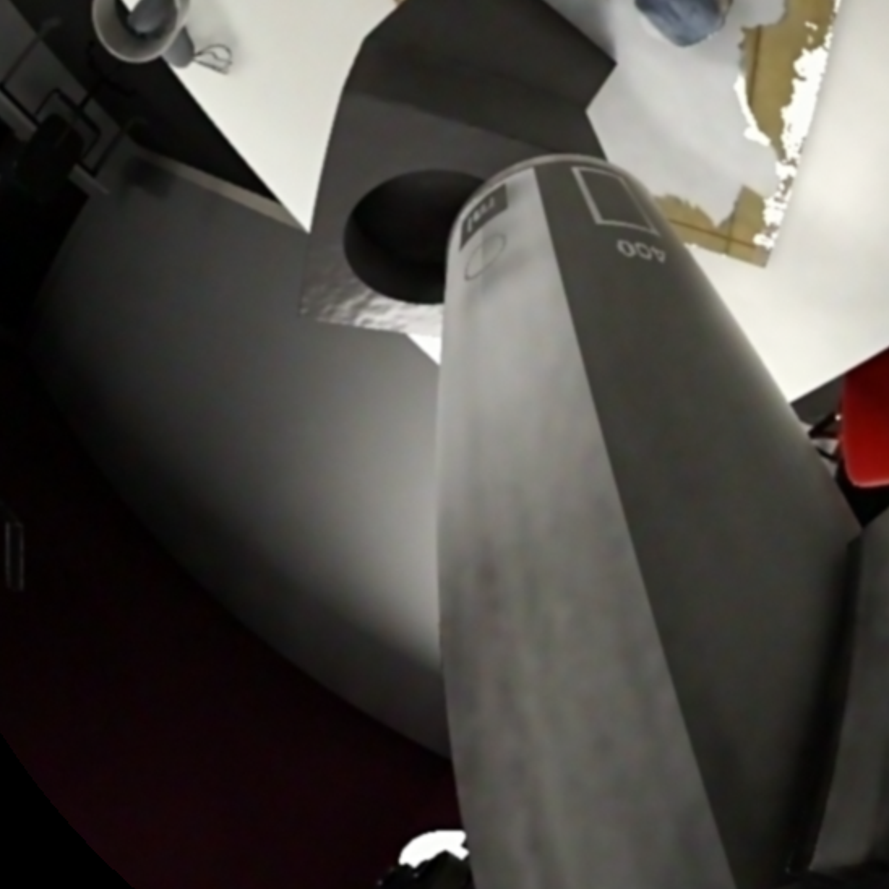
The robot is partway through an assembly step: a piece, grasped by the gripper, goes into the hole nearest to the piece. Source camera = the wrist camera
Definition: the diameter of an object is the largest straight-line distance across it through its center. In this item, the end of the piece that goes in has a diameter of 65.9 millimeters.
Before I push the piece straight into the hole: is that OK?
No. Tilt the piece's back end 3 deg right and 15 deg away from the camera, pivoting on its leading end. Shift the piece 40.0 mm left and 19.9 mm away from the camera. Then push it straight in.
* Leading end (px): (560, 262)
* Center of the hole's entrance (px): (433, 245)
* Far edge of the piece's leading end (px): (562, 348)
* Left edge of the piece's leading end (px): (447, 275)
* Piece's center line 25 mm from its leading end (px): (573, 312)
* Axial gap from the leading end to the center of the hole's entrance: 36.3 mm
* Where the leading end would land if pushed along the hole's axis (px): (540, 187)
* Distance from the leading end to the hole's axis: 44.7 mm
